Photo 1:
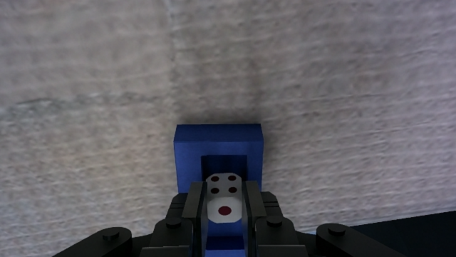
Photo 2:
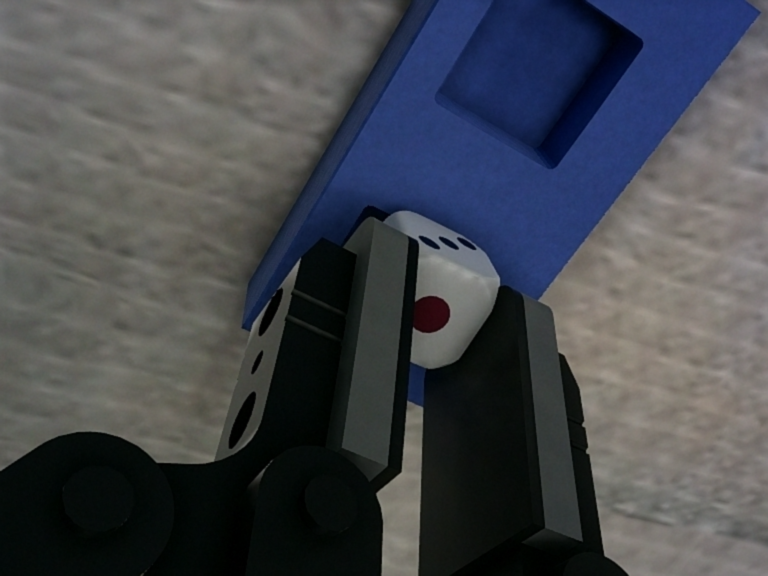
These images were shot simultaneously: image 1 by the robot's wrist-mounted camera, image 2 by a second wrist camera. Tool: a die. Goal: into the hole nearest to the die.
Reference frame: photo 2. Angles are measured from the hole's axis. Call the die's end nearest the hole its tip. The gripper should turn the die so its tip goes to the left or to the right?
So the tip goes to the right.
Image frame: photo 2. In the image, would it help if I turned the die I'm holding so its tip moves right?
Yes
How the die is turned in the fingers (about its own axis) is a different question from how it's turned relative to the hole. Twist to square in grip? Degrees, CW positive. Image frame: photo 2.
+2°
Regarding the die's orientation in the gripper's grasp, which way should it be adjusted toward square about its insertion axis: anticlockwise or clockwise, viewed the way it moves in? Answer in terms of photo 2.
Clockwise
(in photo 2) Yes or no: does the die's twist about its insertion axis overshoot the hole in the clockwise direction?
No
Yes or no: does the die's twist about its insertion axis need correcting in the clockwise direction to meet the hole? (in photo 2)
Yes
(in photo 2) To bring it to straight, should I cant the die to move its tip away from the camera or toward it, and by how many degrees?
Tip toward the camera, 3°
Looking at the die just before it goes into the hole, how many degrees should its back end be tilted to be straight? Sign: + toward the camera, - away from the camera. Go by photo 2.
-3°
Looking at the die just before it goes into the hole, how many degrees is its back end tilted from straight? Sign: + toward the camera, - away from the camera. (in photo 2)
+3°
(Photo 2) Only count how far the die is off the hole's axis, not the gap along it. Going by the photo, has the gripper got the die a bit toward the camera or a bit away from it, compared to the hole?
A bit toward the camera, 4 mm.
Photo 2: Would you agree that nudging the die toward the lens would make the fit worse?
Yes
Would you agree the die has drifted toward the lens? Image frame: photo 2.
Yes
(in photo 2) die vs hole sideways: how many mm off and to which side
4 mm, right
